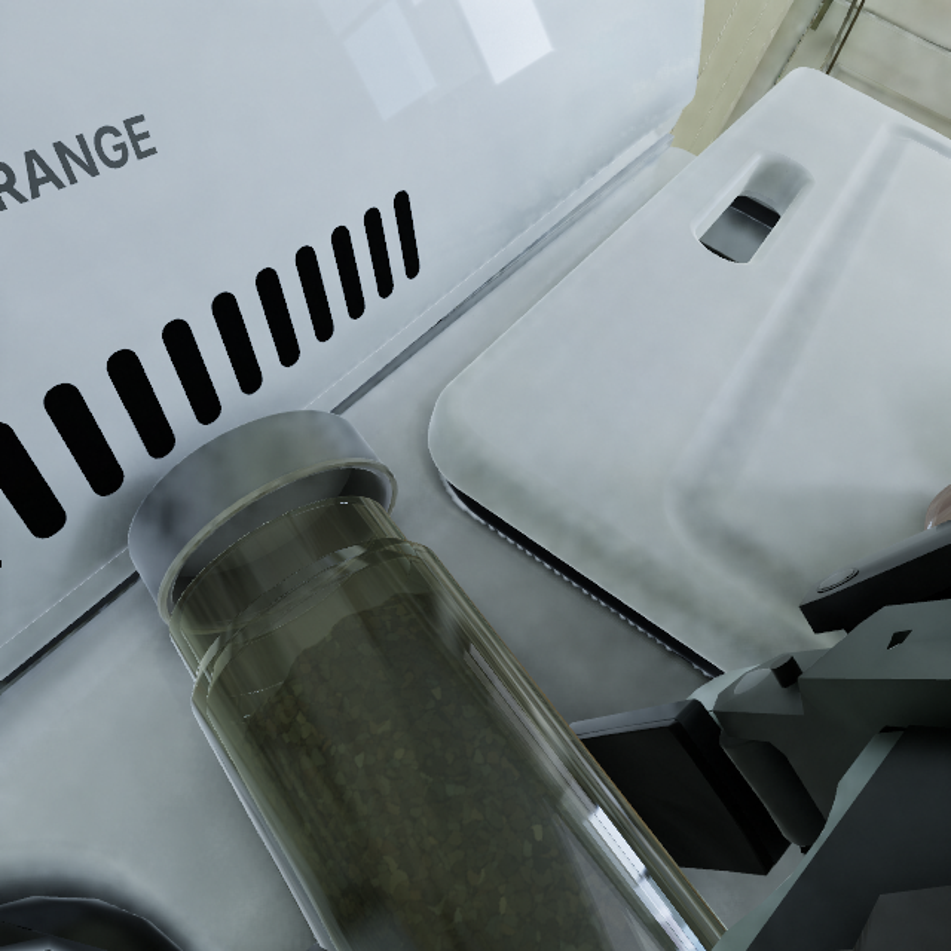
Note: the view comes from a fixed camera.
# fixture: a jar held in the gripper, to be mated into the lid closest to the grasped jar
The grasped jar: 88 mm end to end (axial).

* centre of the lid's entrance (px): [288, 551]
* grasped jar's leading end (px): [285, 575]
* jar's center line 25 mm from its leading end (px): [364, 695]
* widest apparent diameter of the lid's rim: 247 px
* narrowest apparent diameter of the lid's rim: 101 px
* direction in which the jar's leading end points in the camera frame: [-0.60, -0.70, 0.38]
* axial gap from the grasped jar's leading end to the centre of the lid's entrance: 4 mm
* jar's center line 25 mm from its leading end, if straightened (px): [364, 695]
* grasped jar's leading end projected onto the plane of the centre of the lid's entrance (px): [273, 557]
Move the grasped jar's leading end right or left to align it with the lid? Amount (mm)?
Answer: 3 mm right
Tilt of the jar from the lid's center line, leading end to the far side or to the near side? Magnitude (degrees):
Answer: 1° to the far side
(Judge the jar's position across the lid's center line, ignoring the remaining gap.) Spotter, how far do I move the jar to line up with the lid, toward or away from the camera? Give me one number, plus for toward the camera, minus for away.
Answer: -1 mm
